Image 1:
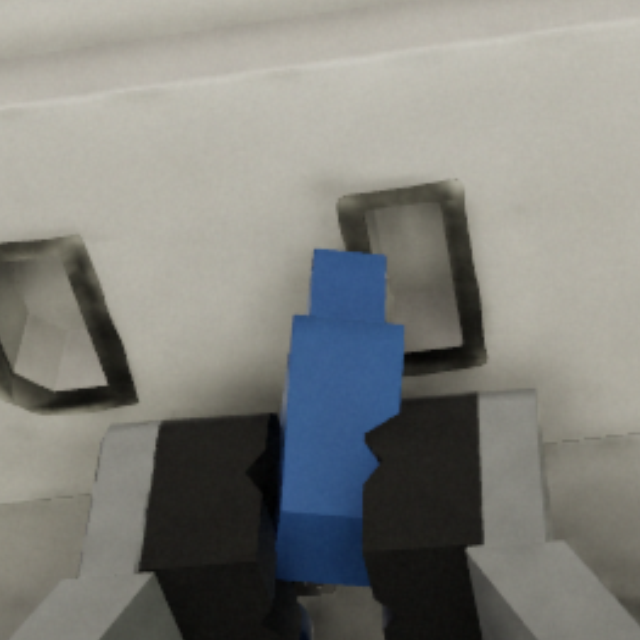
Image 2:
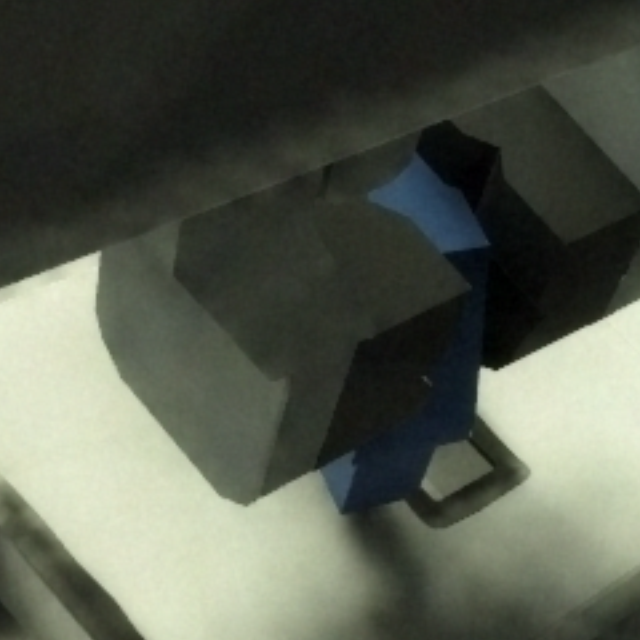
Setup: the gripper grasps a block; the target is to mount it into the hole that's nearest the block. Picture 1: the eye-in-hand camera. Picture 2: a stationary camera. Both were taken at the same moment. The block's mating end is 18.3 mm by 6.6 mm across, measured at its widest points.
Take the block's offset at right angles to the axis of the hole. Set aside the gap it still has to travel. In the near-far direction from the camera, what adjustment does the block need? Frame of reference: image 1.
Move it nearer the camera.

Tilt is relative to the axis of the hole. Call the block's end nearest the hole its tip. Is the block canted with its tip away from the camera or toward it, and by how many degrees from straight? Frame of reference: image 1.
Tip toward the camera, 4°

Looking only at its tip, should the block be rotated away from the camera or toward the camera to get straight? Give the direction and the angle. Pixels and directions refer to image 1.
Away from the camera, 4°

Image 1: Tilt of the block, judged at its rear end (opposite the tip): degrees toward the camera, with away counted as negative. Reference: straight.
-4°

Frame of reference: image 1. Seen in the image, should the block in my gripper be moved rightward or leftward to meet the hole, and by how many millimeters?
Rightward, 7 mm

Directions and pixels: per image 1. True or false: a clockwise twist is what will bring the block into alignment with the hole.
False

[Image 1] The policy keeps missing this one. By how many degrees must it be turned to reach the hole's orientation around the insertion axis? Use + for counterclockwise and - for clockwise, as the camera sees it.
16°

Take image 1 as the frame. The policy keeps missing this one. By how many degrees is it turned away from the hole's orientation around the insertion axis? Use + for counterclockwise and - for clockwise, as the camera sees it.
-16°
